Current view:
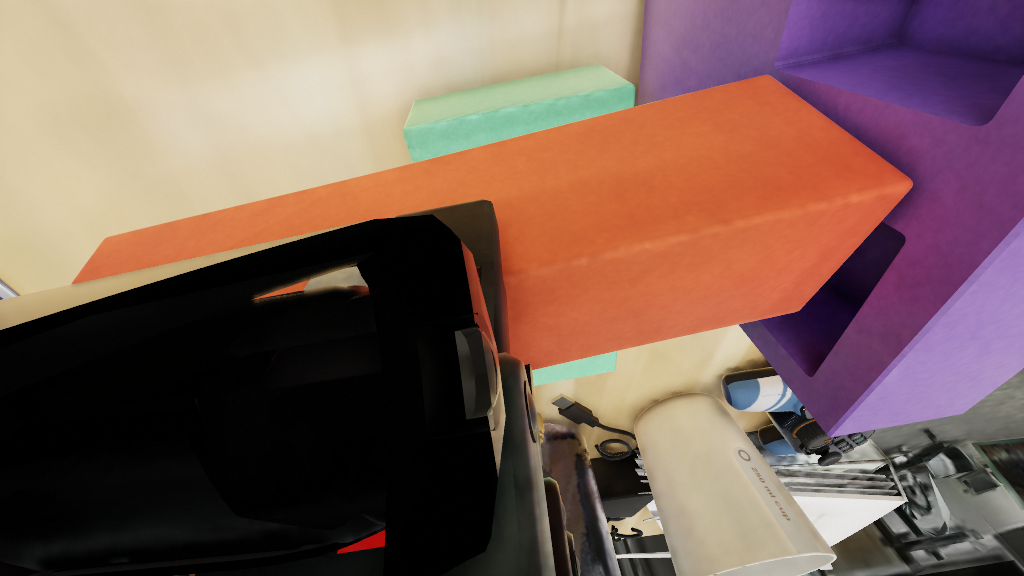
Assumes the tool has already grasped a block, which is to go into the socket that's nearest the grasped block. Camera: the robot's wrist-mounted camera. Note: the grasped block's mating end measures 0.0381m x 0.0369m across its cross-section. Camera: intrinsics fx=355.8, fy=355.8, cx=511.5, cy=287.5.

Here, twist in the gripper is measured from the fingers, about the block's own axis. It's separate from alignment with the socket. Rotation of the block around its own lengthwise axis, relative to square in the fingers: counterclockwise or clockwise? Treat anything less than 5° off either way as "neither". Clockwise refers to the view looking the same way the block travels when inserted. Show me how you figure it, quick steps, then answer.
Across its leading end, its midline runs from [738, 149] to [850, 261]
Square in the fingers, that would run from [735, 159] to [858, 250]
So it's rolled about 8° clockwise
So: Clockwise

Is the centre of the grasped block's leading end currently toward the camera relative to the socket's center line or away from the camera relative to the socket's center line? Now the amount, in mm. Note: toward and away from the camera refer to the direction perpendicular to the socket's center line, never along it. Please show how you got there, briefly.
Leading end at [786, 197], socket at [780, 259]
Gap along the axis ≈ 1.0 mm
Pushed straight in, it lands at [790, 196]
Its miss has a component of 21.6 px toward the camera
Scale that way ≈ 3.33 px/mm
Offset = 21.6 / 3.33 = 6.5 mm
So: 6.5 mm toward

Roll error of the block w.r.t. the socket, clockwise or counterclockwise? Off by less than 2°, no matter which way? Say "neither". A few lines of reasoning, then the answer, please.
Across its leading end, its midline runs from [738, 149] to [850, 261]
Matched to the socket, that would run from [734, 163] to [861, 245]
So it's rolled about 12° clockwise
So: Clockwise

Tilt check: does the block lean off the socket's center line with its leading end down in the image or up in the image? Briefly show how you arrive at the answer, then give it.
Leading end at [786, 197]
50 mm back along its center line: [563, 249]
If it were straight, that would be at [561, 240]
The difference has a component of 9.0 px down in the image
At about 4.49 px/mm, that's 9.0 / 4.49 = 2.0 mm
Its rear end leans asin(2.0 / 50) = 2° that way, so its leading end points up in the image
So: Up

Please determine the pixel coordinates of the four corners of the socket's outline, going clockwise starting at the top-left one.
[751, 145], [911, 235], [810, 379], [715, 270]

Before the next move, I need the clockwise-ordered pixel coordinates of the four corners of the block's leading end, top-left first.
[769, 71], [926, 180], [801, 312], [716, 205]

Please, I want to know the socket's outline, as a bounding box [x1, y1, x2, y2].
[715, 145, 911, 379]

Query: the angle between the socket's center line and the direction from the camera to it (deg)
54

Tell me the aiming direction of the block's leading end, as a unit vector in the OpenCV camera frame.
[0.97, -0.23, -0.03]
